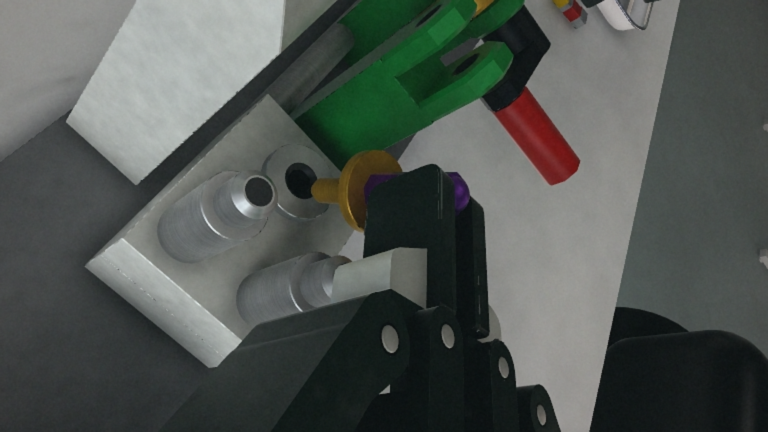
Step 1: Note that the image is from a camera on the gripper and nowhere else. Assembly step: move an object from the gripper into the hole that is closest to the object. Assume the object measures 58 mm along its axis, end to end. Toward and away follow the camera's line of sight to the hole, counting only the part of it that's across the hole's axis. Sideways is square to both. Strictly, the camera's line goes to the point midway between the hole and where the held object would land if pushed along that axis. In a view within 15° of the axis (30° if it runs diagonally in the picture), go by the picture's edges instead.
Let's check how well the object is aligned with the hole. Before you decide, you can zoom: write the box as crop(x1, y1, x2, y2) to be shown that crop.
crop(250, 130, 370, 250)
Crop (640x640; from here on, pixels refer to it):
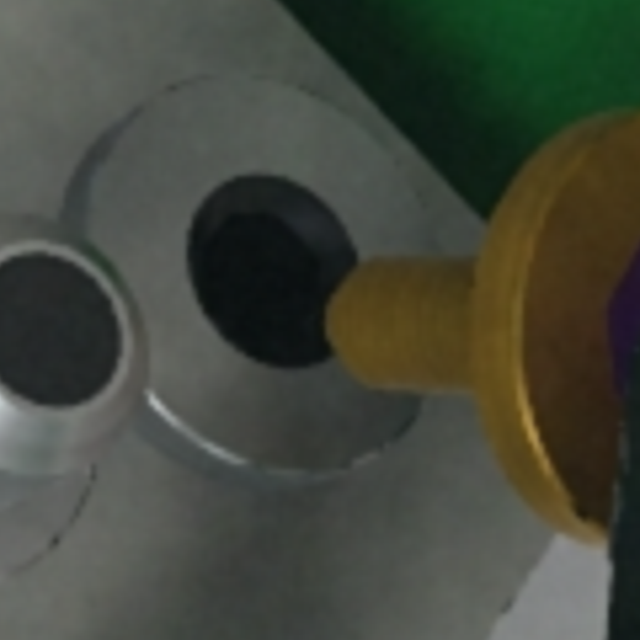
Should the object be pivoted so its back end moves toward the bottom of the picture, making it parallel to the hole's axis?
no
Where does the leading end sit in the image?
(355, 321)
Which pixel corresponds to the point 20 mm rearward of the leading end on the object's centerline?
(583, 329)
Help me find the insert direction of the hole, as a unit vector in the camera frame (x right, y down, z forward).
[-0.63, 0.24, 0.74]
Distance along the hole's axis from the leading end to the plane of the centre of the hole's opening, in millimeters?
7.4 mm
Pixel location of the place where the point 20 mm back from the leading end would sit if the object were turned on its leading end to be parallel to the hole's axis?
(552, 221)
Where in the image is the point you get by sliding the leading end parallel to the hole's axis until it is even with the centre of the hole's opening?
(290, 354)
